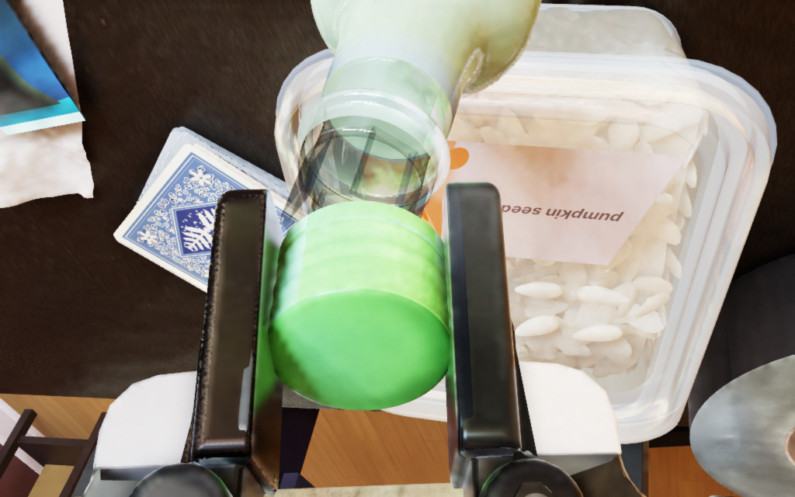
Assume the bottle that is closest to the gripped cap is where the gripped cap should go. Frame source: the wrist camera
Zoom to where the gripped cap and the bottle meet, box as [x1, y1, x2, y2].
[140, 110, 450, 420]
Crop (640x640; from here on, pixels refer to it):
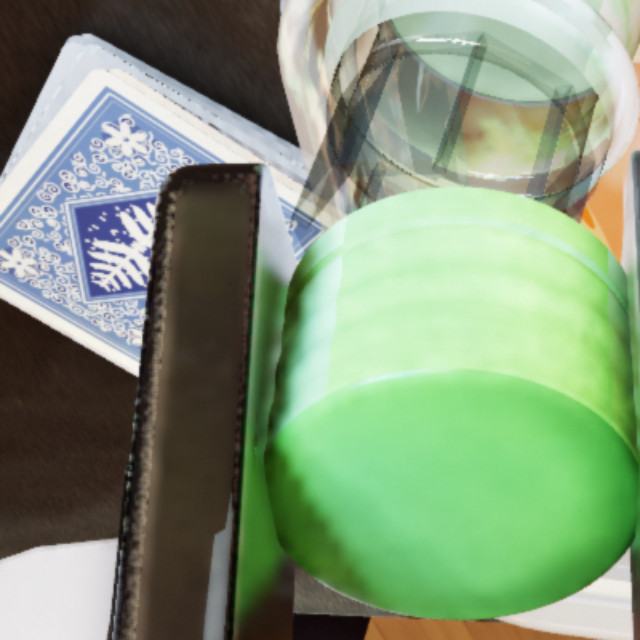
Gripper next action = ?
Tilt the gripped cap's rear end 9 deg left and 10 deg away from the camera, pivoting on its leading end. Shift the gripped cap 3.8 mm left and 2.4 mm towards the camera. Then guide it straight on.
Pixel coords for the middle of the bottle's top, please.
[427, 255]
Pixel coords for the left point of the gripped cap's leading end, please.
[287, 287]
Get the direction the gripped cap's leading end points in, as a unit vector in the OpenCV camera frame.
[0.00, -0.67, 0.74]
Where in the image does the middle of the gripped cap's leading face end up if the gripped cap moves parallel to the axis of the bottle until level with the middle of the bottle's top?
[470, 291]
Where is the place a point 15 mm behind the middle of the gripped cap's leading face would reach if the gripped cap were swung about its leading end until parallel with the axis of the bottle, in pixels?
[411, 490]
